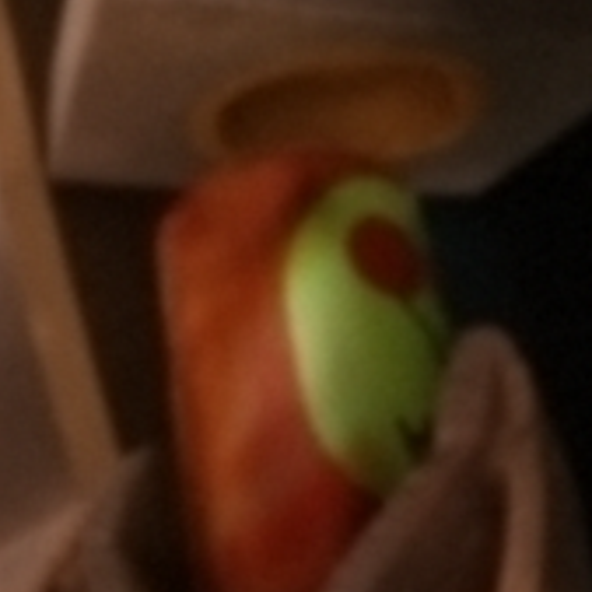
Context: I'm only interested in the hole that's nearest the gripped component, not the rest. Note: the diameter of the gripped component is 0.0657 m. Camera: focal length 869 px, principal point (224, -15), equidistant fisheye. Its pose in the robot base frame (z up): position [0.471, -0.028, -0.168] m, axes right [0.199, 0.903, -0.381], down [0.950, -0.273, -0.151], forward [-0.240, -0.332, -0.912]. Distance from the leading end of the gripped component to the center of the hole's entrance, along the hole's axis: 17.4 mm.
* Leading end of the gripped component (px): (281, 196)
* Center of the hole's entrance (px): (341, 121)
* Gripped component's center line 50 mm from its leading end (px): (315, 376)
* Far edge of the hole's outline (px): (341, 166)
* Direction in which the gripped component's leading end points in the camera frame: [-0.12, -0.69, 0.71]
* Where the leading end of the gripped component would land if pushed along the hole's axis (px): (276, 135)

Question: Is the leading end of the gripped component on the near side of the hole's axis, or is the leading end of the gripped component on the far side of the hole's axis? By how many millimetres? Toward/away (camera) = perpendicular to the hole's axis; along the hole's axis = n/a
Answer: Hard to tell from this view: somewhere between 3 mm to the near side and 8 mm to the far side. I'd look again from closer, or from another side.

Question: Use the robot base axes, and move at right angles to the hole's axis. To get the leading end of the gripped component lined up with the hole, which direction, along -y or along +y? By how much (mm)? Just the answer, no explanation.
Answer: +y, 18 mm

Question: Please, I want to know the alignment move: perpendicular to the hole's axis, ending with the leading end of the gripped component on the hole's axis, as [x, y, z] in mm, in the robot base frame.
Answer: [0.4, 17.8, -1.0]

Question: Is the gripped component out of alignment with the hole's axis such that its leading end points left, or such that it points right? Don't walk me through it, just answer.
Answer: Left

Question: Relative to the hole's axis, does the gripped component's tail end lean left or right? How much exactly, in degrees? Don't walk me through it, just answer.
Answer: Right, 6°

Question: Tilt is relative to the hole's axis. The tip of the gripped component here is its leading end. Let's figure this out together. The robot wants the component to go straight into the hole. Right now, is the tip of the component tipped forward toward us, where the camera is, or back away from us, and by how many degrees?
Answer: Back away from us, 12 degrees.

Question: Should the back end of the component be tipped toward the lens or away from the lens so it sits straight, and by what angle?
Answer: Away from the lens, 12°

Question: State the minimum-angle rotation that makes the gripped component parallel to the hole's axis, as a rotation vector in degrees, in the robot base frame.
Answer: [3, 10, -9]
